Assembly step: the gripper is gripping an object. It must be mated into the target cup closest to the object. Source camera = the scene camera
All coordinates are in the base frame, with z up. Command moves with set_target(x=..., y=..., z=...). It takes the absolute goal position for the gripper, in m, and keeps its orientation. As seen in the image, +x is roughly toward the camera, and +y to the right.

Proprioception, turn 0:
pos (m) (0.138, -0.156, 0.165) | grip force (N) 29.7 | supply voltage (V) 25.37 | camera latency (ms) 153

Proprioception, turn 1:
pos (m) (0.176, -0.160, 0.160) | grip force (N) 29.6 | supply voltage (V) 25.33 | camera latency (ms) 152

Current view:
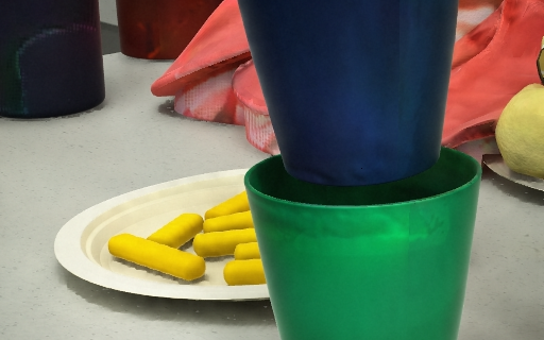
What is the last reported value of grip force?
29.6 N
